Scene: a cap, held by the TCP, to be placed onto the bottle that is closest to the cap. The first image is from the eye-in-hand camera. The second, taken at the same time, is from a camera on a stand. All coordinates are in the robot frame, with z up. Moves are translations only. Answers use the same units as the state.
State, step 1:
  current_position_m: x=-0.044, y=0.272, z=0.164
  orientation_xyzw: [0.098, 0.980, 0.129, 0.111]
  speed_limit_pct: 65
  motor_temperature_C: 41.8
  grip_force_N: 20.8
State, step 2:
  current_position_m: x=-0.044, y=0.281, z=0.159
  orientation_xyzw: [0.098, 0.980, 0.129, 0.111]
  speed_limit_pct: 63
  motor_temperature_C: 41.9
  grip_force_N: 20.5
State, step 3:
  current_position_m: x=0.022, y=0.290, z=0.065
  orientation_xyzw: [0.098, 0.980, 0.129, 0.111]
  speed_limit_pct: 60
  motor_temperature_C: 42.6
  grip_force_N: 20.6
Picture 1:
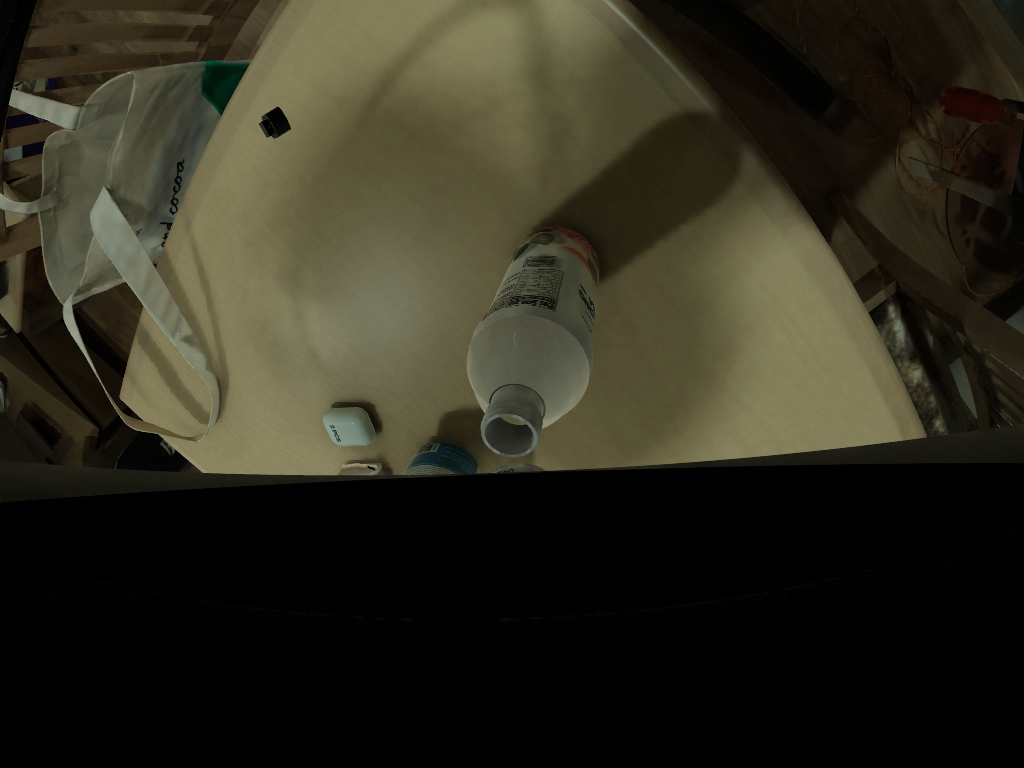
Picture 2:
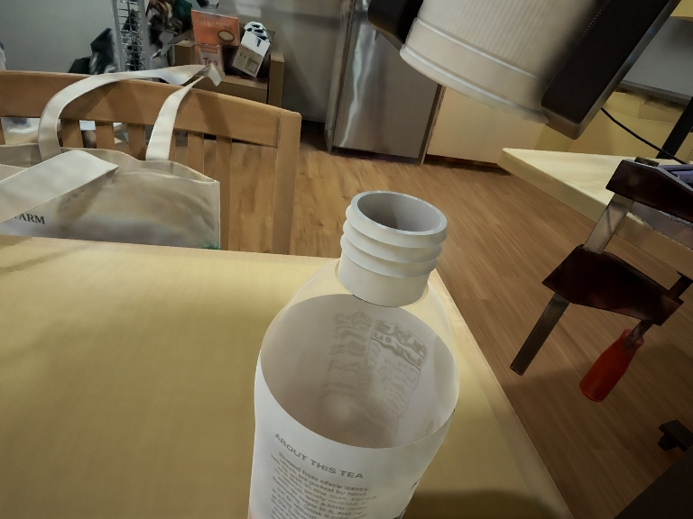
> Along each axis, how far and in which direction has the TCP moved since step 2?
x=0.066, y=0.009, z=-0.094
